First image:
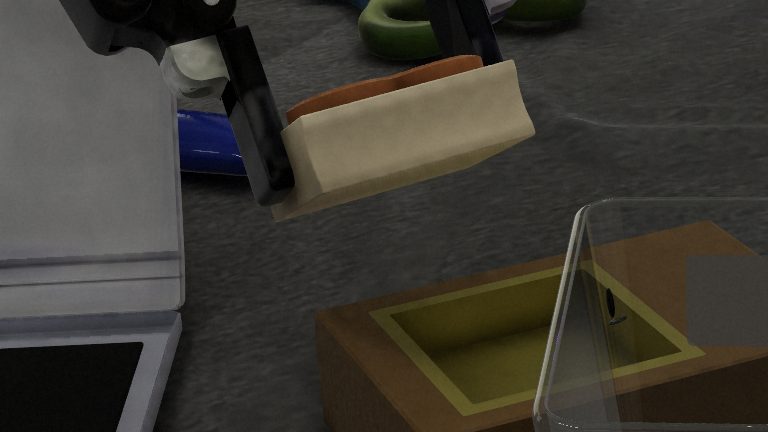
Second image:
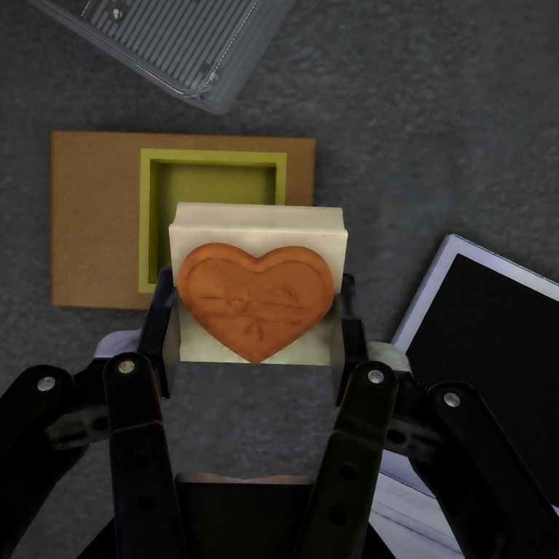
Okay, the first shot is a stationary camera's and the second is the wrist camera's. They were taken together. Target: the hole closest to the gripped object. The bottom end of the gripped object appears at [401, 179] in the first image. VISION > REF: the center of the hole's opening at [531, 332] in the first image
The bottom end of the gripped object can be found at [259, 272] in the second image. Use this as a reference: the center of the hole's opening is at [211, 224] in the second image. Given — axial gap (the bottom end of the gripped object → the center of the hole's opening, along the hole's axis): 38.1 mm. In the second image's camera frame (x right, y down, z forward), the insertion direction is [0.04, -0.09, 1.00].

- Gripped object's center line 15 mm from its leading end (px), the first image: [382, 117]
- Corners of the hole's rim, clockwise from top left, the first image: [389, 314], [583, 268], [682, 351], [473, 404]
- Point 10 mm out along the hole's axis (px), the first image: [529, 294]
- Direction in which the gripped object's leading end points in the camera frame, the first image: [0.29, 0.96, -0.05]
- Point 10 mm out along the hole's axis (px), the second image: [206, 223]
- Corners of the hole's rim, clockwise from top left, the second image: [150, 158], [276, 162], [271, 288], [148, 283]
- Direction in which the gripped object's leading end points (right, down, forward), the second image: [0.00, -0.55, 0.84]
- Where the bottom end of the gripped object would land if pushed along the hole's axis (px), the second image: [266, 266]
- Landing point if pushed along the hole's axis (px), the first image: [412, 327]
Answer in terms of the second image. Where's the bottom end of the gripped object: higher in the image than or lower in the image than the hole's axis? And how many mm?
17 mm lower
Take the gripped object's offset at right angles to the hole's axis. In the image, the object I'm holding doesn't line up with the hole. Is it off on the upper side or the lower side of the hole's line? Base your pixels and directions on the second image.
lower
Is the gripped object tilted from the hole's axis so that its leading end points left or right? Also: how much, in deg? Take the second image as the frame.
2 degrees left
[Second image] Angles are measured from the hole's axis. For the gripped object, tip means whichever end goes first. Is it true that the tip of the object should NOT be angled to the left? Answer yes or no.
yes
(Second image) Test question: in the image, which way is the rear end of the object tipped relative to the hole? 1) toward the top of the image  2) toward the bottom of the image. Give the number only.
2
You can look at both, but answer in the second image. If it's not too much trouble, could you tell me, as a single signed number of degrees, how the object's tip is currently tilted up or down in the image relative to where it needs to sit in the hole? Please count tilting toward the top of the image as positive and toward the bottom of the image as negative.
+28°
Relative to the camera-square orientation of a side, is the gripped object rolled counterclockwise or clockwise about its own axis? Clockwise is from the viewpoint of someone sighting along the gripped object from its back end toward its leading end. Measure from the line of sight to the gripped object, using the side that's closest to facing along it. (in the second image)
Counterclockwise
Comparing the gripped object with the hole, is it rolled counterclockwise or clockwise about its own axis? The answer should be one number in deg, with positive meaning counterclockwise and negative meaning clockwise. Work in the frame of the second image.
-1
